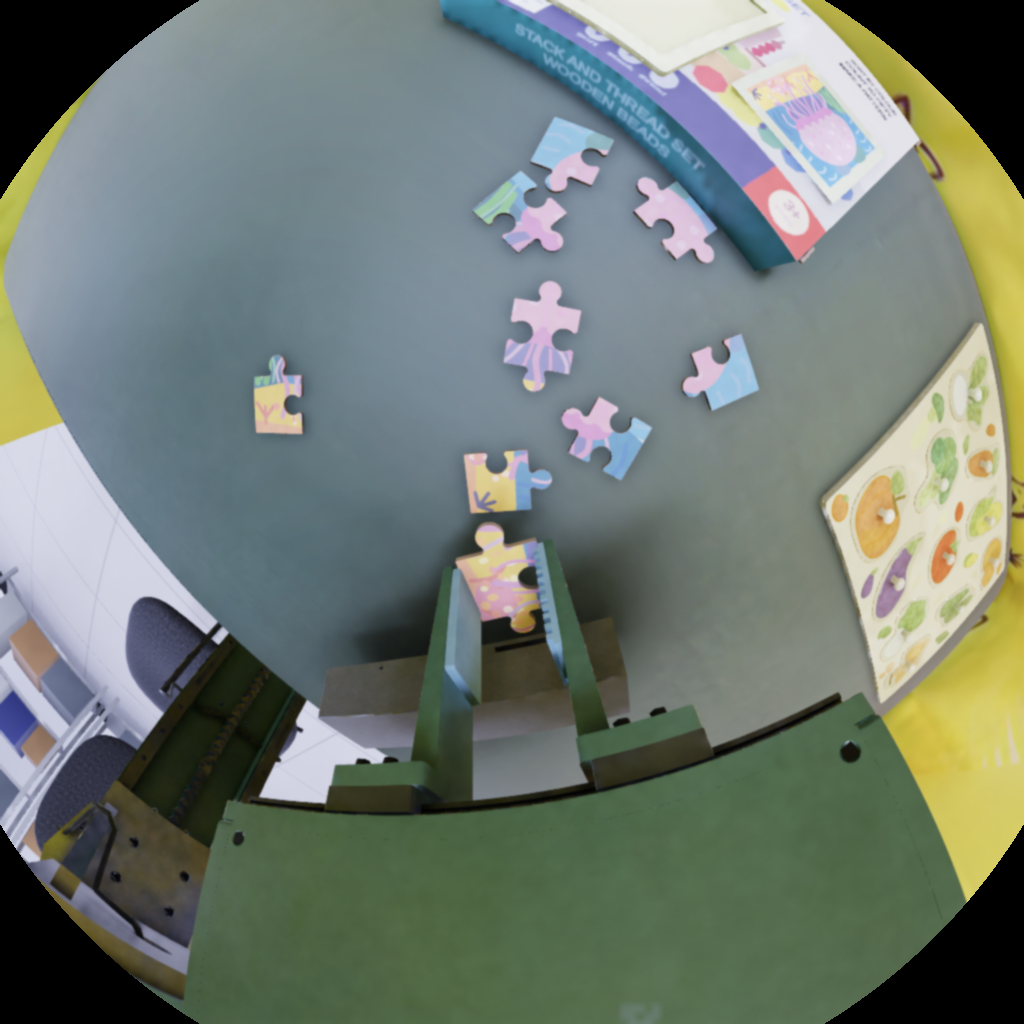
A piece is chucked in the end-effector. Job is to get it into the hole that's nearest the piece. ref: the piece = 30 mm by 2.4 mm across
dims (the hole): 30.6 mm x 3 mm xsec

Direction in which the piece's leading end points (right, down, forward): [0.29, 0.86, 0.43]
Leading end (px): (526, 630)
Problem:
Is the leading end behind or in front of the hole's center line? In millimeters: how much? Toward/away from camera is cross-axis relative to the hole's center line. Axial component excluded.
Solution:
In front, 10 mm
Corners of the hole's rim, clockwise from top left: (494, 647), (557, 634), (558, 639), (494, 652)
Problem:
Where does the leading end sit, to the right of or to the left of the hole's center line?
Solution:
Right
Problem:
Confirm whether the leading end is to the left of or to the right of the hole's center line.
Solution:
Right
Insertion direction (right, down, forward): [0.26, 0.74, 0.62]
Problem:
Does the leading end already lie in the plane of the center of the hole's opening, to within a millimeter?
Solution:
No
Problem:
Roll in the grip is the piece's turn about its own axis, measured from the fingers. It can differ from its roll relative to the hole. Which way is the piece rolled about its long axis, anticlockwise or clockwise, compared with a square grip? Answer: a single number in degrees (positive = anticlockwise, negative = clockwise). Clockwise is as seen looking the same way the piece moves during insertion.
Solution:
-1
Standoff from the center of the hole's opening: 23 mm
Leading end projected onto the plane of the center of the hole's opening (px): (538, 657)
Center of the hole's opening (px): (525, 643)
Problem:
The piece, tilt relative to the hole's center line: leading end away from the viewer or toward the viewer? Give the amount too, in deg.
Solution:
Toward, 13 deg
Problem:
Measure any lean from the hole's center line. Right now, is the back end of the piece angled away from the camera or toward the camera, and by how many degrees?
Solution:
Away from the camera, 13 degrees
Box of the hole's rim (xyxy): [494, 634, 558, 652]
